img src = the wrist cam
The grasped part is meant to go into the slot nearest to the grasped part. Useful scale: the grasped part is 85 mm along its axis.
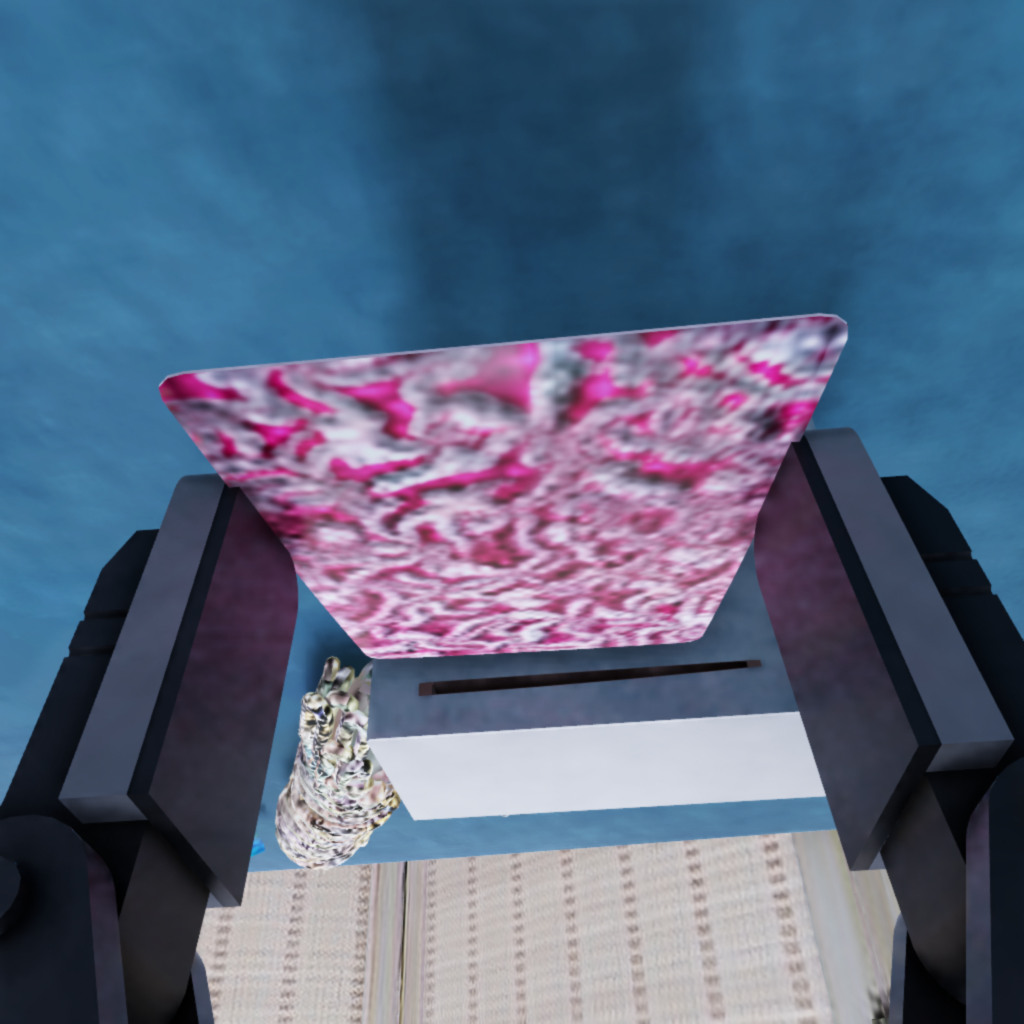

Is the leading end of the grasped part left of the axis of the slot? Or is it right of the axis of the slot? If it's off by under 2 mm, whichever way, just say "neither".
left
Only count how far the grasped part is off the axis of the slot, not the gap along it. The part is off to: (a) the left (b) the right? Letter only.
a
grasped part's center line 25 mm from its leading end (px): (528, 601)
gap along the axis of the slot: 12.5 mm
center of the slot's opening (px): (588, 677)
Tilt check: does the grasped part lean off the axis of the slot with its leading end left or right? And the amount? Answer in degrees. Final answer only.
2° left
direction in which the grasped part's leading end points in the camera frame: [0.06, 0.43, 0.90]
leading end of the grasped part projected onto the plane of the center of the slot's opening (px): (538, 682)
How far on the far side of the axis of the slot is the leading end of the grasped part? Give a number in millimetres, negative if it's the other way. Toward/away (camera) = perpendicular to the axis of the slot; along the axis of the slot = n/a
-0.2
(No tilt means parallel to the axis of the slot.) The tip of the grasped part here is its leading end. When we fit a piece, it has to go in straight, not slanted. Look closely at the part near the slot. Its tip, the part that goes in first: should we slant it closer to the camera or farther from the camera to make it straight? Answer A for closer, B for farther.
A
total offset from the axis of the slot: 9.1 mm
